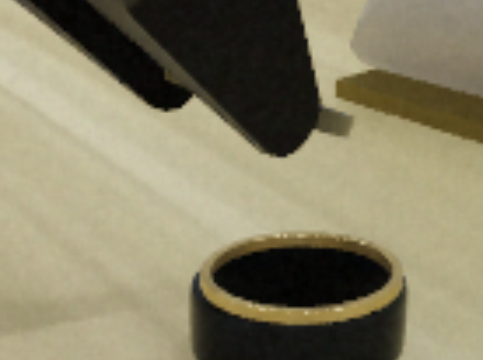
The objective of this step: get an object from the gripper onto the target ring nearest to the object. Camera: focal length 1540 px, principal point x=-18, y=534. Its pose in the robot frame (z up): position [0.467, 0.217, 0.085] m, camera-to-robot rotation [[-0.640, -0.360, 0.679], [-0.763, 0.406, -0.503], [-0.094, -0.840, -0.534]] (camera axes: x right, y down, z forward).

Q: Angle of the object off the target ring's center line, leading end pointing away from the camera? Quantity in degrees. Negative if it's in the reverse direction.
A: -16.2

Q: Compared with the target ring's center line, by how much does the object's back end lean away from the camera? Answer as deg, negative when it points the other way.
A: +16.2

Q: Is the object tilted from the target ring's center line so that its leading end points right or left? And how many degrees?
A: left, 19.7 degrees

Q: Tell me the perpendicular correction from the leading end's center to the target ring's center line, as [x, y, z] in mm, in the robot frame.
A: [-10.8, 4.9, 0.0]

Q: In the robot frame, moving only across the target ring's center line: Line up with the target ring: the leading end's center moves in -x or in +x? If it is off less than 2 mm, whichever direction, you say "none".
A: -x

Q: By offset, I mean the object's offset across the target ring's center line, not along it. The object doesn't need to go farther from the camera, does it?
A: No, it doesn't.

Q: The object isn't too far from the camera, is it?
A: Yes, it is.

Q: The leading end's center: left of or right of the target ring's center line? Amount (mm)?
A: left, 5.0 mm

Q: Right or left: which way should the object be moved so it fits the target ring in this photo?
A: right

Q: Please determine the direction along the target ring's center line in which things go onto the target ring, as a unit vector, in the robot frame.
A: [0.00, 0.00, -1.00]

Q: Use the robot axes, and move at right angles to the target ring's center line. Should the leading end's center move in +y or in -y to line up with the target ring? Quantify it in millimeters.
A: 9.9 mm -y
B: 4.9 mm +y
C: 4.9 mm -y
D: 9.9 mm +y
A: B

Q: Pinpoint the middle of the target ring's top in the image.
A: x=300, y=267

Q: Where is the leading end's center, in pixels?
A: x=255, y=109

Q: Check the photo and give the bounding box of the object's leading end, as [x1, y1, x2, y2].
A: [163, 79, 348, 139]

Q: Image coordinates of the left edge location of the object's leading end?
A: x=163, y=79

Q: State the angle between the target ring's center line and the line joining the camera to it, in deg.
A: 66.8 degrees

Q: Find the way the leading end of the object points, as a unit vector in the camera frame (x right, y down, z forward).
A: [-0.29, 0.90, 0.33]

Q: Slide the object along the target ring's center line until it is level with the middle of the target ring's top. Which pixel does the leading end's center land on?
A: x=255, y=230
